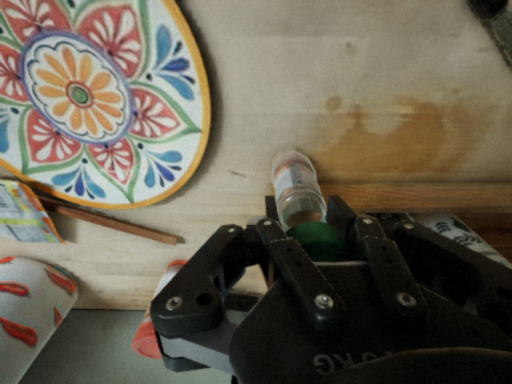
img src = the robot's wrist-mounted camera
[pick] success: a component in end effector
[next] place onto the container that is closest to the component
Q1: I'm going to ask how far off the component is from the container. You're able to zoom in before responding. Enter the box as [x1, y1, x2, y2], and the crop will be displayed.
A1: [240, 140, 400, 300]
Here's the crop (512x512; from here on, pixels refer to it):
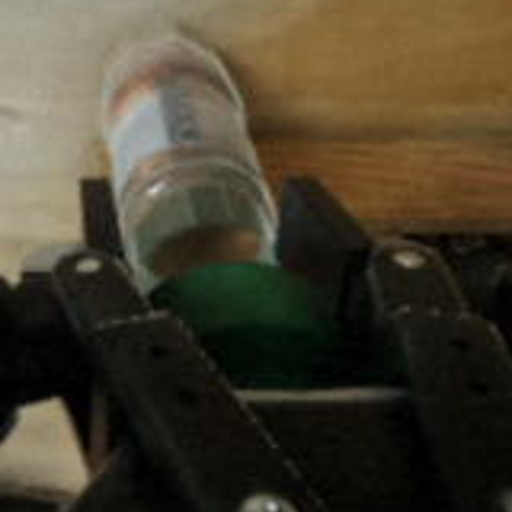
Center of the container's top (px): (209, 277)
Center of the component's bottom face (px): (224, 340)
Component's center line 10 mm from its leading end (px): (235, 381)
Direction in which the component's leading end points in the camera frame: [0.01, -0.55, 0.84]
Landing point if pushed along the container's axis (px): (198, 232)
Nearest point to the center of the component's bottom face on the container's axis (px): (236, 388)

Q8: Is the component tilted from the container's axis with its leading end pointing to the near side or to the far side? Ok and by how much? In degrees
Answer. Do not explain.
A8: 1° to the near side

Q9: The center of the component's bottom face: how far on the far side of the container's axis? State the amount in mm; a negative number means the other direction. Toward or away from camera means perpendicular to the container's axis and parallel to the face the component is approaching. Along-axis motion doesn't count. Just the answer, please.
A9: -14

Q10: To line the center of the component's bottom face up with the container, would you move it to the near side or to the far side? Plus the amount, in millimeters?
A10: 14 mm to the far side

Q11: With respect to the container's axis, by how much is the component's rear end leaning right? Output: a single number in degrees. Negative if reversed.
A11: 0
